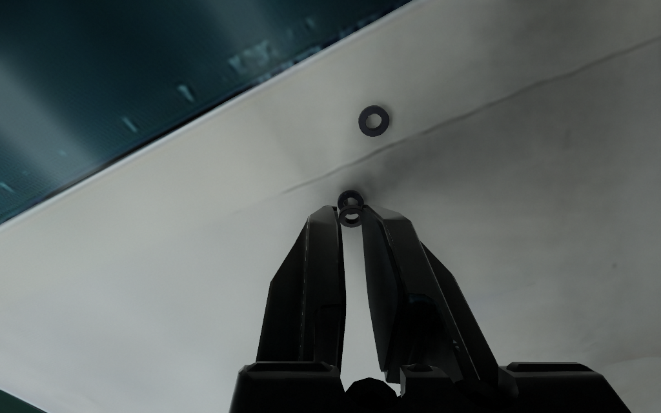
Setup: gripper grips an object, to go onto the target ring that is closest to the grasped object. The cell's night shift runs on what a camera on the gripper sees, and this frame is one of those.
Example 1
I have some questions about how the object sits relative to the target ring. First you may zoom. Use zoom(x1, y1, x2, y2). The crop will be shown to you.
zoom(320, 160, 420, 260)
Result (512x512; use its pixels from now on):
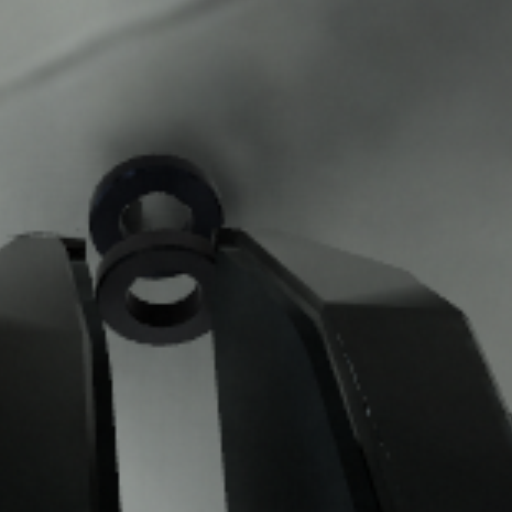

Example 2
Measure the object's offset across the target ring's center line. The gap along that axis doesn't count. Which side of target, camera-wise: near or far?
Far.

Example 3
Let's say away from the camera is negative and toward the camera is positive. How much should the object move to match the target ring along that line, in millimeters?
+2.1 mm

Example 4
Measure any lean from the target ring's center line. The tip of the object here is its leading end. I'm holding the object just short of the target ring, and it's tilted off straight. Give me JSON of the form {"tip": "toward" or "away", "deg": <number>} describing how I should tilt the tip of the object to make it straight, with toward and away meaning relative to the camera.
{"tip": "away", "deg": 9}

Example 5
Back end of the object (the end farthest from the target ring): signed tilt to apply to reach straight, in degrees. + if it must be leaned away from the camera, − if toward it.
-9°

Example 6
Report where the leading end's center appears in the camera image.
[162, 277]

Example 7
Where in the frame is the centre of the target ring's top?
[156, 225]

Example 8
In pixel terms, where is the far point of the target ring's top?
[162, 281]

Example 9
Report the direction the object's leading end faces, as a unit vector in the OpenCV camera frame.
[-0.01, -0.66, 0.75]

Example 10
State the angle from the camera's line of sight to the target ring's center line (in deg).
32 degrees

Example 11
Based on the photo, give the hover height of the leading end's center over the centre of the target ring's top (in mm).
3.5 mm

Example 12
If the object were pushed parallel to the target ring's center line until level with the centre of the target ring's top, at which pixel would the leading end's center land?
[159, 250]

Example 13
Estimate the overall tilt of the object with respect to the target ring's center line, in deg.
9 degrees

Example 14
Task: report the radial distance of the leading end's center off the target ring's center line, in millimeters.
2.1 mm
